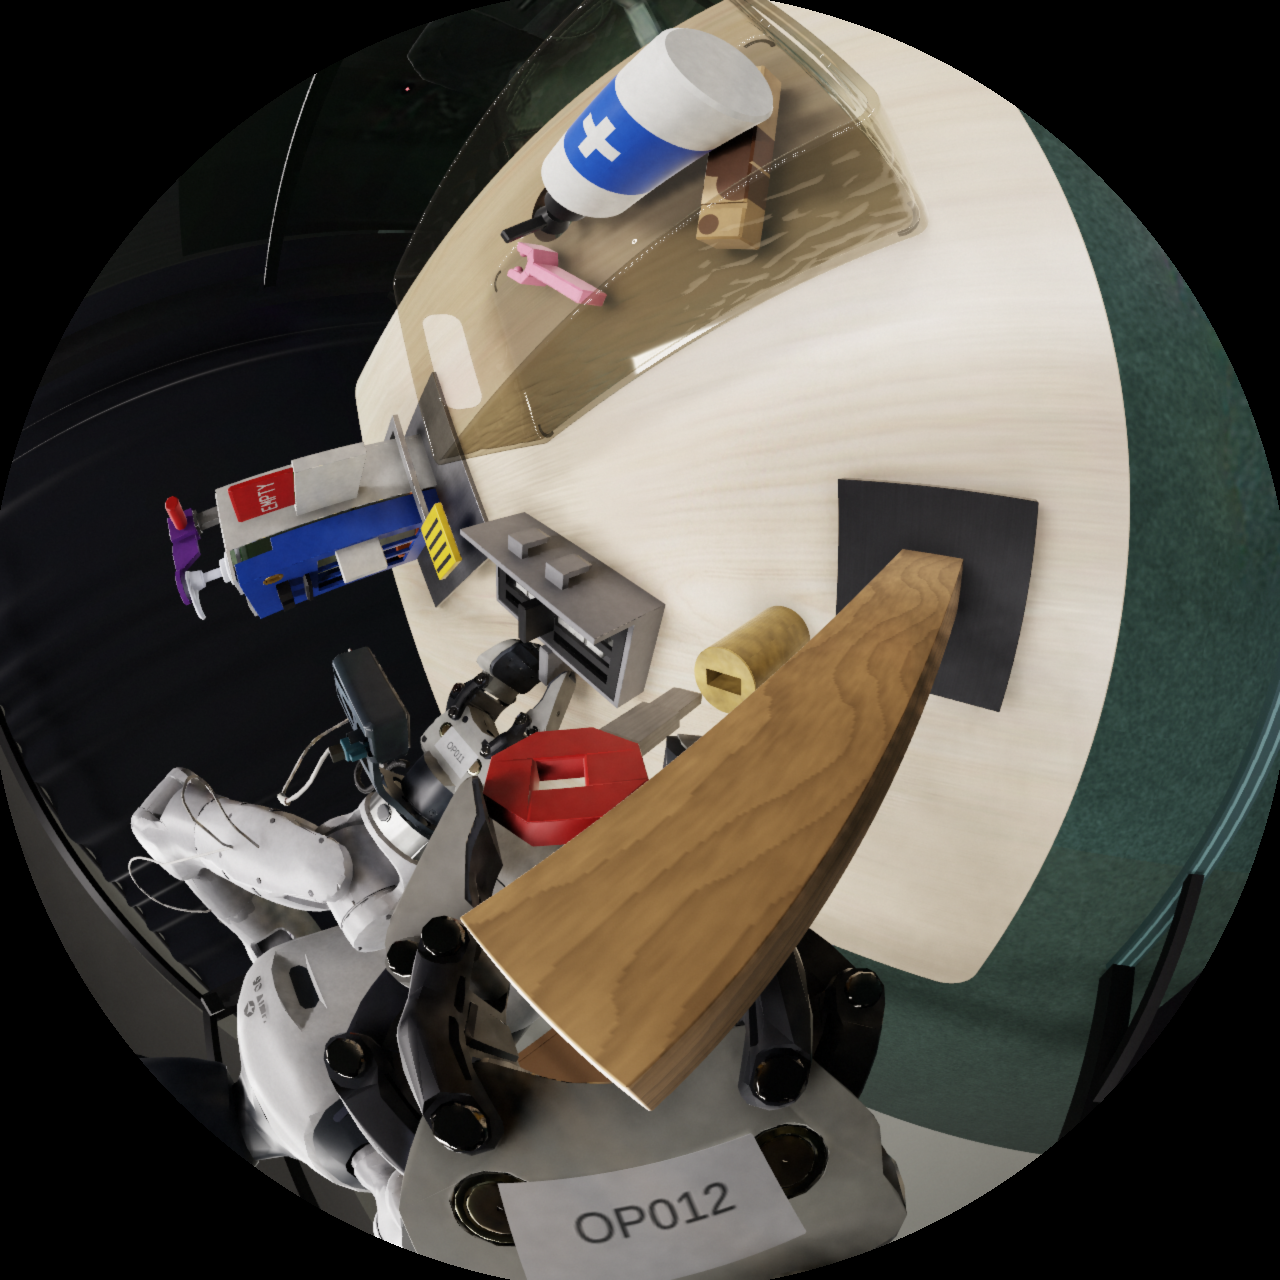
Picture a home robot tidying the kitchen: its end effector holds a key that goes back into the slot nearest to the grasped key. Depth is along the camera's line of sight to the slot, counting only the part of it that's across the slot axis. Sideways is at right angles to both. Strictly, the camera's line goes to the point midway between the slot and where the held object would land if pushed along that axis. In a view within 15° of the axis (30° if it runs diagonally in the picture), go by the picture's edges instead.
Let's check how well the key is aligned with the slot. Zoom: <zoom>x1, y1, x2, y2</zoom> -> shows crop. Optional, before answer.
<zoom>540, 600, 750, 810</zoom>
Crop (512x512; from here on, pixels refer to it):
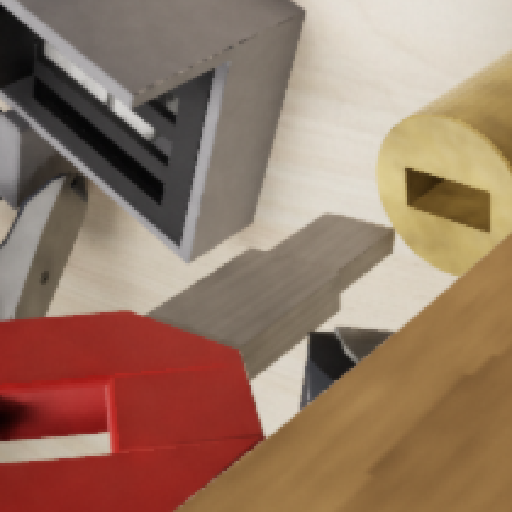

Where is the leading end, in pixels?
(367, 225)

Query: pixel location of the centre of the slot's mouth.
(447, 199)

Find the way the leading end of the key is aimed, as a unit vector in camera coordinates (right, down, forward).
[0.59, -0.28, 0.76]

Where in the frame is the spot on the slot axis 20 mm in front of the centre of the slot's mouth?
(372, 257)

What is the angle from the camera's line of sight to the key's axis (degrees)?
39

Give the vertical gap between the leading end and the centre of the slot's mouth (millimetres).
17.0

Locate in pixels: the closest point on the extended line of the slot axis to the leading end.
(384, 247)

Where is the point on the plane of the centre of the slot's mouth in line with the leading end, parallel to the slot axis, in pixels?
(431, 178)

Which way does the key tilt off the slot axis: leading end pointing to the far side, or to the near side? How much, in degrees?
10° to the far side

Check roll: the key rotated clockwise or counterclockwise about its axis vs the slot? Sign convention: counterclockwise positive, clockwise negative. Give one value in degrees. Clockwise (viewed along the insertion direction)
1
